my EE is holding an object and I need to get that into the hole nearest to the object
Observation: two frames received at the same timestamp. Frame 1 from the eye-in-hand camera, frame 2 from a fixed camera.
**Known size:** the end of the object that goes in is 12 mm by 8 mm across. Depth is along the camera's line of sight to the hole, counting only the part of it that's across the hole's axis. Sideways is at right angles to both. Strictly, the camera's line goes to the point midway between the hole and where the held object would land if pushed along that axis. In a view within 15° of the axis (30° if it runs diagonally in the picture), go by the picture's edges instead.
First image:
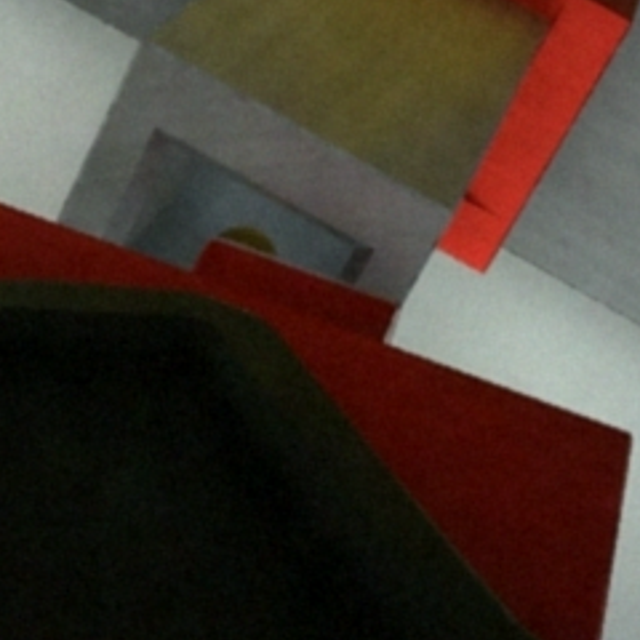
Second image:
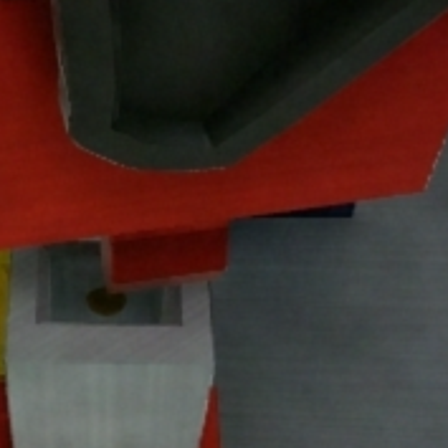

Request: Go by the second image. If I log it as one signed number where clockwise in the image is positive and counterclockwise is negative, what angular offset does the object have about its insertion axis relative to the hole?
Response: -11°
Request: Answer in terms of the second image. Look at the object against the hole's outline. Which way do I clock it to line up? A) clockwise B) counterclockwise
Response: A
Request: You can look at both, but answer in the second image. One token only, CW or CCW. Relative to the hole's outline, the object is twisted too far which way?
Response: CCW
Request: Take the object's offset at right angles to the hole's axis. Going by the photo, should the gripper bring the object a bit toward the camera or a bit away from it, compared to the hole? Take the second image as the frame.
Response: A bit toward the camera, 1.2 mm.
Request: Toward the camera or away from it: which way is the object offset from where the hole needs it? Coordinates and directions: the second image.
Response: Away
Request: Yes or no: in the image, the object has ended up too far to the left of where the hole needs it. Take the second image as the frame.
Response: No
